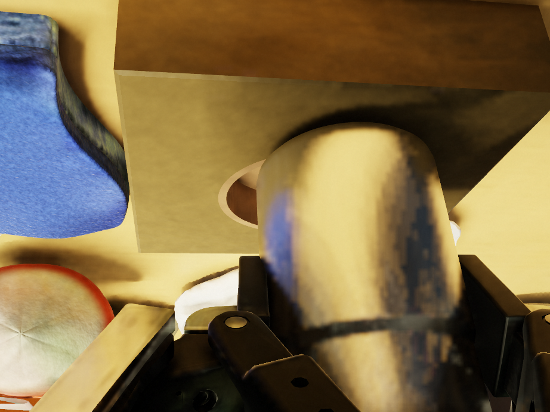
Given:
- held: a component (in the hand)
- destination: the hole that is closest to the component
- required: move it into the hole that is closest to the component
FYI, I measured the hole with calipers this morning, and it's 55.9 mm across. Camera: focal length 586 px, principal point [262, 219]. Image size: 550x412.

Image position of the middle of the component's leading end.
[342, 165]

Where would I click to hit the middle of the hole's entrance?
[306, 197]

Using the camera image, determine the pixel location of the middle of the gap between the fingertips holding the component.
[354, 281]

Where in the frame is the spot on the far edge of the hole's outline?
[311, 228]

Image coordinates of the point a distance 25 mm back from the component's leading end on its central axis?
[352, 240]

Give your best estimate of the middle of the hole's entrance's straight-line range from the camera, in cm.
20.5 cm

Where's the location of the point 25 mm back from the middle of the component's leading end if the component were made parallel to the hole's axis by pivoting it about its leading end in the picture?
[351, 241]

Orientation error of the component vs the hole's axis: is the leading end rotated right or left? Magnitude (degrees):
1° left

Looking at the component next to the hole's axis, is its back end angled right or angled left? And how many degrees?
1° right

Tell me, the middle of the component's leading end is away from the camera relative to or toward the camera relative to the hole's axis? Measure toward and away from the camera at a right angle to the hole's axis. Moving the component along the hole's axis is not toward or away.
Toward
